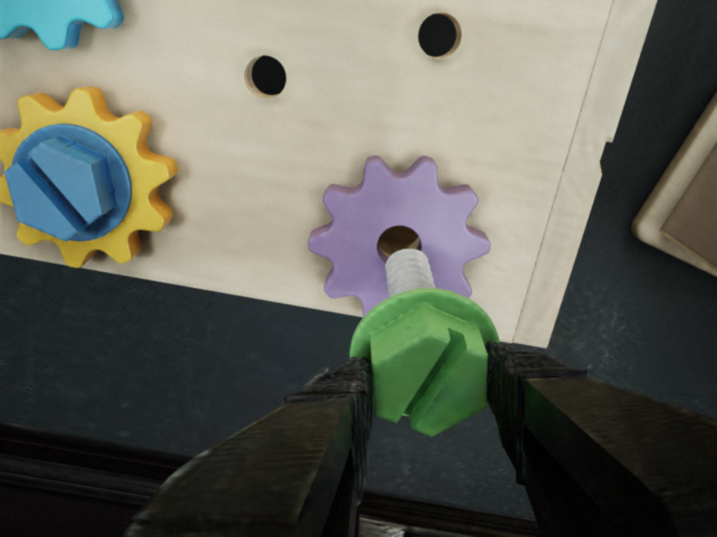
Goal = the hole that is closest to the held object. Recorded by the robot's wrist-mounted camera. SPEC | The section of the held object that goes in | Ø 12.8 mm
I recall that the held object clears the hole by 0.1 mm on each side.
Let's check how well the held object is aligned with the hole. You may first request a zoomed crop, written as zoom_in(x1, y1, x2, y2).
zoom_in(320, 190, 500, 370)
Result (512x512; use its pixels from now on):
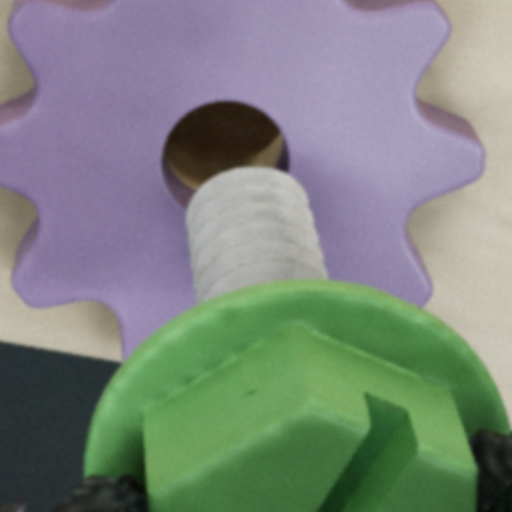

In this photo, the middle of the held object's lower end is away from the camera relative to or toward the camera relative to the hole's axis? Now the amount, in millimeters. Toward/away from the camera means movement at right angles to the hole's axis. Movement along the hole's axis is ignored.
Away, 4 mm

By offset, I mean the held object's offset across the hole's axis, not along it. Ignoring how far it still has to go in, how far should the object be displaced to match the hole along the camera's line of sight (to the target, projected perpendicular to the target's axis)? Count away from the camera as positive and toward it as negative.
-4 mm

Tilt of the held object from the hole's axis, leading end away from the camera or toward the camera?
Toward

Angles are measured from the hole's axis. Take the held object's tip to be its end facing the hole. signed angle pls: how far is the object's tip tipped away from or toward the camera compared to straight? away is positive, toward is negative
-6.8°

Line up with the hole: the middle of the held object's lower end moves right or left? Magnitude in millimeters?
Left, 2 mm

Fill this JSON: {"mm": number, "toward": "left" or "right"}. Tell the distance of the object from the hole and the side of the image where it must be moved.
{"mm": 2, "toward": "left"}

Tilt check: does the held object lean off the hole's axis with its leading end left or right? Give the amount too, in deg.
Left, 1.2°

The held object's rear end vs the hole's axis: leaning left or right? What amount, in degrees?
Right, 1.2°
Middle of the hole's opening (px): x=225, y=162
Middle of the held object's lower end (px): x=253, y=208
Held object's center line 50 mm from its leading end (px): x=310, y=489
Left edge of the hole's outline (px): x=162, y=171
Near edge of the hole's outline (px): x=216, y=102
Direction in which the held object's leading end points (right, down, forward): [-0.02, -0.45, 0.89]
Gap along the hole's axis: 4 mm
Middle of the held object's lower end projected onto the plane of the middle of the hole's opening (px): x=251, y=195
